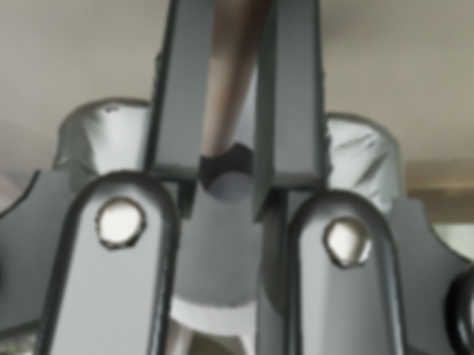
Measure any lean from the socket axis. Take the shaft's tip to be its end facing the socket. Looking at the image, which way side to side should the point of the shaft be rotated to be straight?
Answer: Right
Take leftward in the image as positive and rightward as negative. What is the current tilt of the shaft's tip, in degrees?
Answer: 8°
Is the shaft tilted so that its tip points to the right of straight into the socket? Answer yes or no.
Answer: no
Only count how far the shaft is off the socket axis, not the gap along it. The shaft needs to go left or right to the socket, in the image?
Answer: Right
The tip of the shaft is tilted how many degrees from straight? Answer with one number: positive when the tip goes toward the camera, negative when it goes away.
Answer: -10°
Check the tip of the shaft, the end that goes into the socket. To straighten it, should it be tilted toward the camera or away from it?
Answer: Toward the camera
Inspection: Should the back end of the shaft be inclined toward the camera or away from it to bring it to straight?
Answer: The back end should be inclined 10° away from the camera.
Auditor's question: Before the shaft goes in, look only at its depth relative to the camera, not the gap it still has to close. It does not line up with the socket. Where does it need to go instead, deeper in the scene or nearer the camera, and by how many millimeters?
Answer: Nearer the camera, 5 mm
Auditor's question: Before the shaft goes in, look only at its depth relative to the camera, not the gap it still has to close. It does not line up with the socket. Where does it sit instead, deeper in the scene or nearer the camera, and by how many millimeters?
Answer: Deeper in the scene, 5 mm
